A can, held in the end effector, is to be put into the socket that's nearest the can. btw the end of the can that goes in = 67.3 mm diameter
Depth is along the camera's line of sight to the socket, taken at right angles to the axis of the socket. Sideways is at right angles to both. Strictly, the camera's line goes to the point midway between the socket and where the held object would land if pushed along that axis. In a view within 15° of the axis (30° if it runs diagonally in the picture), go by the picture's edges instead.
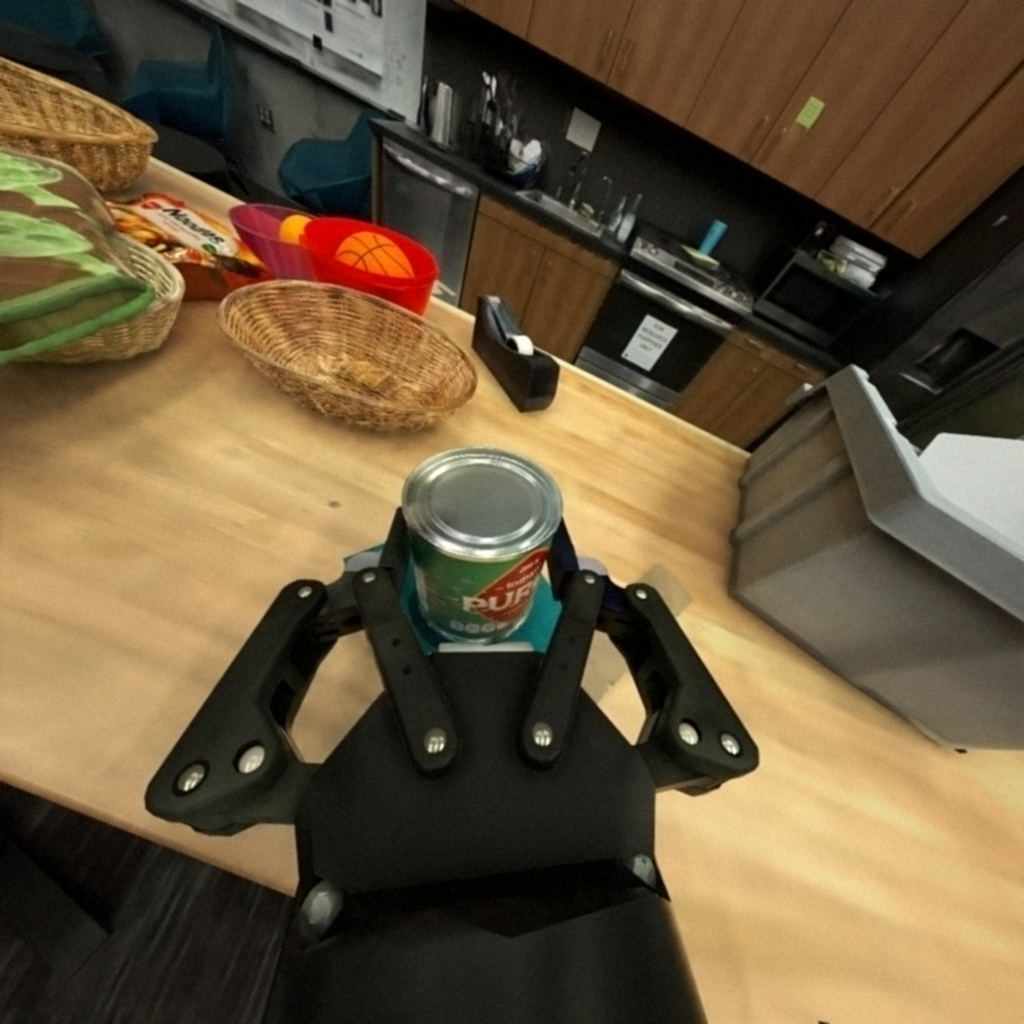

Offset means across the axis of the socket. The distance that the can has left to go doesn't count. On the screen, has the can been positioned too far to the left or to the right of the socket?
It has been positioned too far to the right.

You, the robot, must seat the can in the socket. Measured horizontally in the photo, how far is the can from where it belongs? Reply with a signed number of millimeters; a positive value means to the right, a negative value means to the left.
+3 mm

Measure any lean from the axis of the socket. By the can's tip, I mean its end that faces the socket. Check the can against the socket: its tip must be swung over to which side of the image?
Left

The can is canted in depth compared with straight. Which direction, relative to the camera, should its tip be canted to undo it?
Away from the camera

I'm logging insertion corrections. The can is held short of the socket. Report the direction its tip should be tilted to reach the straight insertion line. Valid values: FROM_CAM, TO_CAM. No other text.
FROM_CAM

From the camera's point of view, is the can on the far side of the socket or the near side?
The far side
